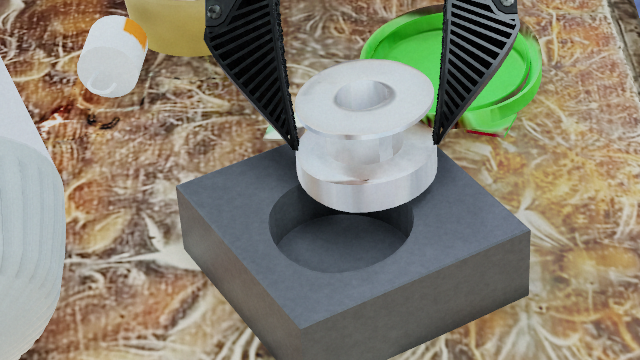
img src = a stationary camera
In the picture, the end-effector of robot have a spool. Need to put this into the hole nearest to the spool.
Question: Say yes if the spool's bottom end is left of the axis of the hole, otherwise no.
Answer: No
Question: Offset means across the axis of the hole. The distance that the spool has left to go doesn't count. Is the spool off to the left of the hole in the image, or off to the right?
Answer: It's off to the right.
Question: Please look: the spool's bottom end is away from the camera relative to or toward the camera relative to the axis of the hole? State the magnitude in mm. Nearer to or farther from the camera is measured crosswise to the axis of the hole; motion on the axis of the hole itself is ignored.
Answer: Away, 23 mm
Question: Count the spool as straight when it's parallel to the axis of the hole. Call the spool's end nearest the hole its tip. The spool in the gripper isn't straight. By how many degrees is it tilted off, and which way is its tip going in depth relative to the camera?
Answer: 4.0°, tip toward the camera
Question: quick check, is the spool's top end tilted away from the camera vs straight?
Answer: yes
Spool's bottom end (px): (364, 169)
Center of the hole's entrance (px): (338, 222)
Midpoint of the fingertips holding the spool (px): (366, 168)
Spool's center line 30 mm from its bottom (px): (361, 98)
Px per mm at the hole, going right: 2.8
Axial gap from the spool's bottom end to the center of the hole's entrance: 5 mm
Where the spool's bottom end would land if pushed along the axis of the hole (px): (364, 180)
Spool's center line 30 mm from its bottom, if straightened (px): (361, 101)
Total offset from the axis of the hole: 25 mm
